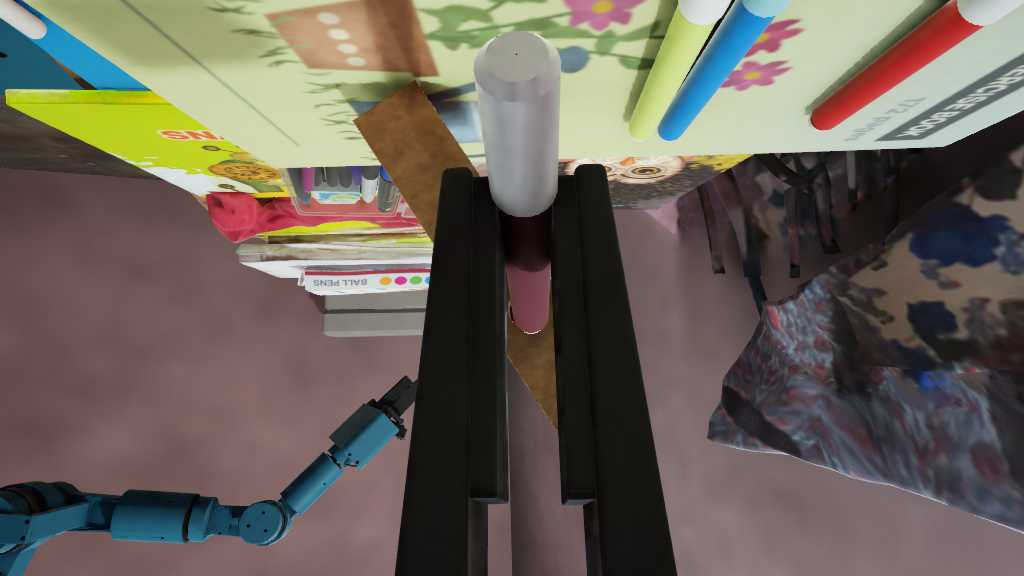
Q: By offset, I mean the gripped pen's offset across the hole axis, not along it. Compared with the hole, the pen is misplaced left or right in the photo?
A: Right
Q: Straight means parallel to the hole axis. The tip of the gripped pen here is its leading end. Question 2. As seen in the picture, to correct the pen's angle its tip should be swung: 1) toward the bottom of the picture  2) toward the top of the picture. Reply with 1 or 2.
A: 2
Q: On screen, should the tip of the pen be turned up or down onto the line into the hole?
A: up
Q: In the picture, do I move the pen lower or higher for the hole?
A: Move it higher in the picture.
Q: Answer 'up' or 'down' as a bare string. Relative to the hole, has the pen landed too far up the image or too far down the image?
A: down
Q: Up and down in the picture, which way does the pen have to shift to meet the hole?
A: Up
